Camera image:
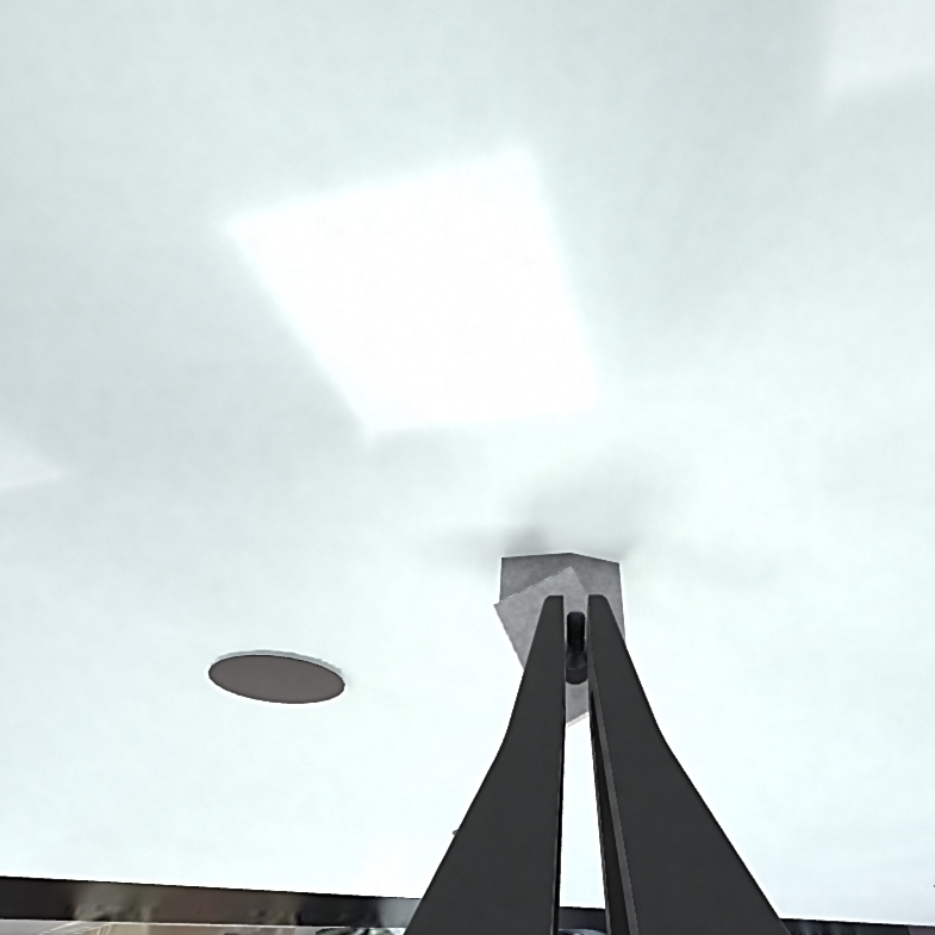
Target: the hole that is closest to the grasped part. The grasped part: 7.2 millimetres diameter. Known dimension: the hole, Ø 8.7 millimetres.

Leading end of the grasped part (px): (575, 653)
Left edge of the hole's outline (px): (558, 667)
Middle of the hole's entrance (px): (574, 667)

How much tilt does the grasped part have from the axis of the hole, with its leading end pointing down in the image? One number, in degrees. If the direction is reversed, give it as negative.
+11

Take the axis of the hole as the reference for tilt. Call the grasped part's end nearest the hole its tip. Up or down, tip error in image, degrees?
Down 11°
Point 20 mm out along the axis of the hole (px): (576, 651)
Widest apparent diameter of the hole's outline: 35 px
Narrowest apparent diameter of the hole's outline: 33 px

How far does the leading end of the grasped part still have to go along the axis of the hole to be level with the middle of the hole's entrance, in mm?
Unclear when looking along the axis: roughly 21 to 38 mm. A look from the side would settle it.

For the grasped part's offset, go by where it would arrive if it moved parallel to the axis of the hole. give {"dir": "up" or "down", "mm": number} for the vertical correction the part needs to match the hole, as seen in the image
{"dir": "up", "mm": 3.0}

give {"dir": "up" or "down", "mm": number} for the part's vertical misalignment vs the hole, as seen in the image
{"dir": "down", "mm": 3.0}
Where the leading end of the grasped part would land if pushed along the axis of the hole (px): (572, 679)
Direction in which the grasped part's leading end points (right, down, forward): [0.00, 0.61, 0.79]
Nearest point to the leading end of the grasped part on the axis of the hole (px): (577, 638)
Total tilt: 11°
